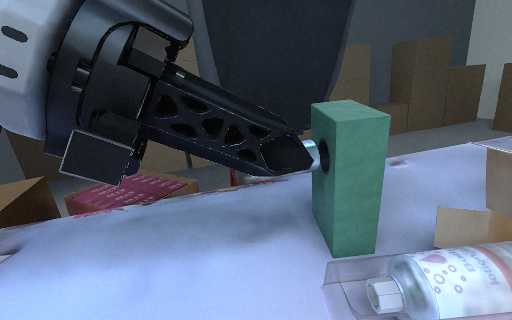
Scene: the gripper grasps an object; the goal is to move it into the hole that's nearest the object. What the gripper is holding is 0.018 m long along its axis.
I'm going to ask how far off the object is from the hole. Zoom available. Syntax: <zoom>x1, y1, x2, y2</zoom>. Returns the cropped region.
<zoom>270, 100, 370, 200</zoom>
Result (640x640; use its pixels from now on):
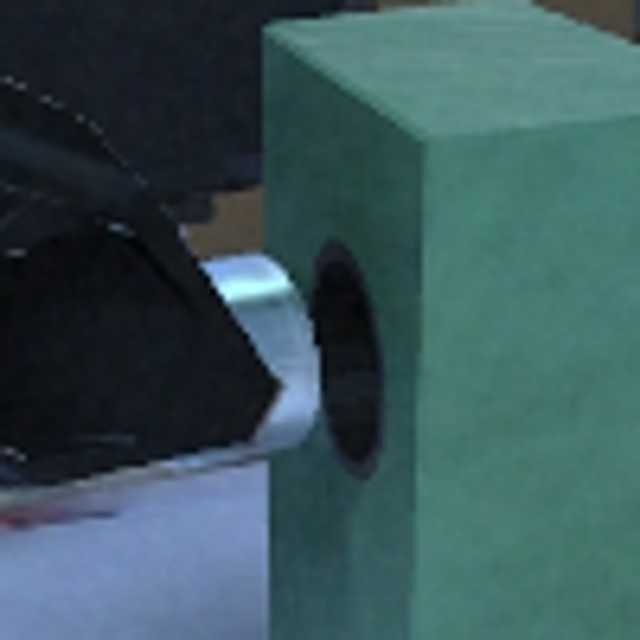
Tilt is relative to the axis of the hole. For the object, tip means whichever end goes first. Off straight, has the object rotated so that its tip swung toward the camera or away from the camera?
Away from the camera
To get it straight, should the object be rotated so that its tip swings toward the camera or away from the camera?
Toward the camera
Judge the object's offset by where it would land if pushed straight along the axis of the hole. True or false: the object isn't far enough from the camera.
True
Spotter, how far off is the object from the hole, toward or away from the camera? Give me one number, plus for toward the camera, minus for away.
+5.0 mm
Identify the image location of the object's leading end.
(269, 350)
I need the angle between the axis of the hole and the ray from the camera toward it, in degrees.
74 degrees
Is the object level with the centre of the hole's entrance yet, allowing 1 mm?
No
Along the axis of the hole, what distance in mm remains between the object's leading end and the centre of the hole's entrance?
7.8 mm
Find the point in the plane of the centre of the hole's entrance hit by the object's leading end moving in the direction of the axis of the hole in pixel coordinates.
(359, 339)
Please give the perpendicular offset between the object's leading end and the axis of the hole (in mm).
5.3 mm
